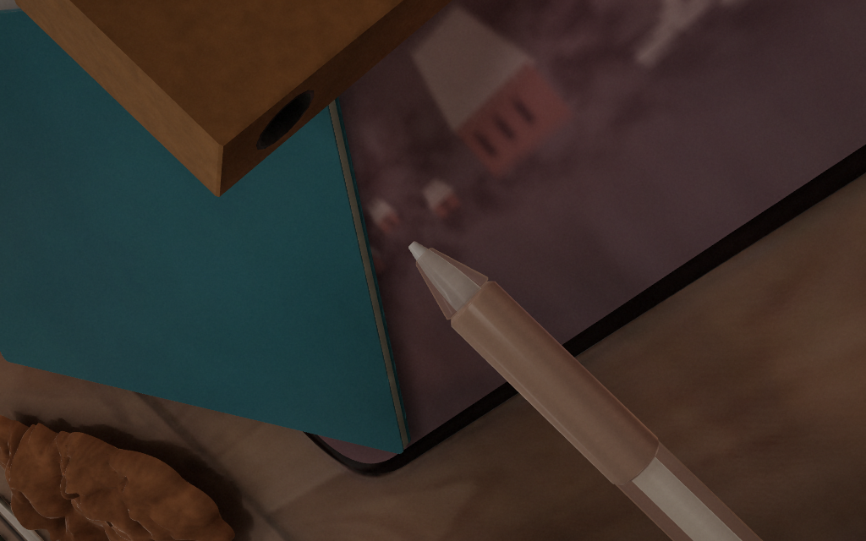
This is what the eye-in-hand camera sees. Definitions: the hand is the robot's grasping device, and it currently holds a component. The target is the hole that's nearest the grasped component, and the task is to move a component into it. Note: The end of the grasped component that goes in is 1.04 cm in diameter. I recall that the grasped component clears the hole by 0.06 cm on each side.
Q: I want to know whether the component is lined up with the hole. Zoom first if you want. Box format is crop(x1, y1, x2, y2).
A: crop(160, 40, 630, 510)
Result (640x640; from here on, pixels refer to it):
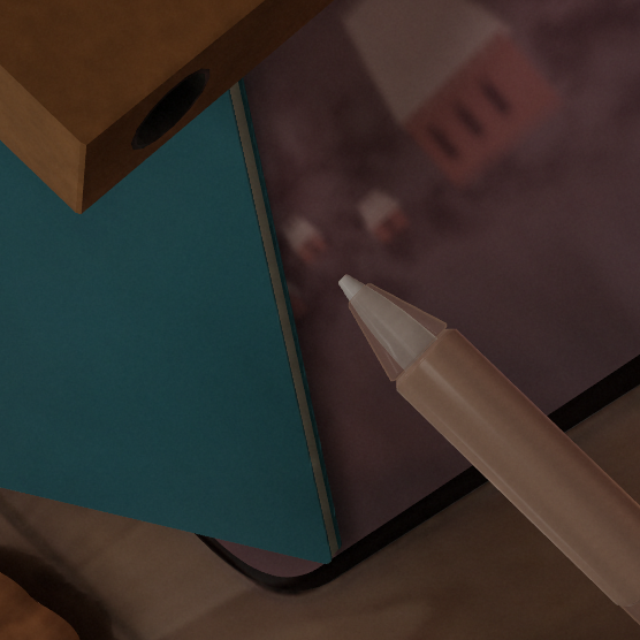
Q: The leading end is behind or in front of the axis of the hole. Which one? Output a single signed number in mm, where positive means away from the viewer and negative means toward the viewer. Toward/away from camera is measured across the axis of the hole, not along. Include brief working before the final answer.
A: Leading end at [342, 278], hole at [171, 109]
Gap along the axis ≈ 28.5 mm
Pushed straight in, it lands at [174, 115]
Its miss has a component of 6.0 px away from the viewer
Scale that way ≈ 2.09 px/mm
Offset = 6.0 / 2.09 = 2.9 mm
Final answer: 2.9
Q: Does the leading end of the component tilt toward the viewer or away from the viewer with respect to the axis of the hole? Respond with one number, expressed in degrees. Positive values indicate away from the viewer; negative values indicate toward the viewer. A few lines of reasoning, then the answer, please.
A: If it were straight, the component would be seen about 89° from end-on
It's seen about 83° from end-on
Its back end leans 89 - 83 = 6° toward the viewer, so its leading end points away from the viewer
Final answer: 6
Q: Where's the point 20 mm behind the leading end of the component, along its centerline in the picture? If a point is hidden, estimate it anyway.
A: [460, 392]
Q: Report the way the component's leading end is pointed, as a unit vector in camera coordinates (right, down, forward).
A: [-0.72, -0.69, 0.08]
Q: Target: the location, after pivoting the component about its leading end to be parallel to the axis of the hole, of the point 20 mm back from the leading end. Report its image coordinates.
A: [459, 391]
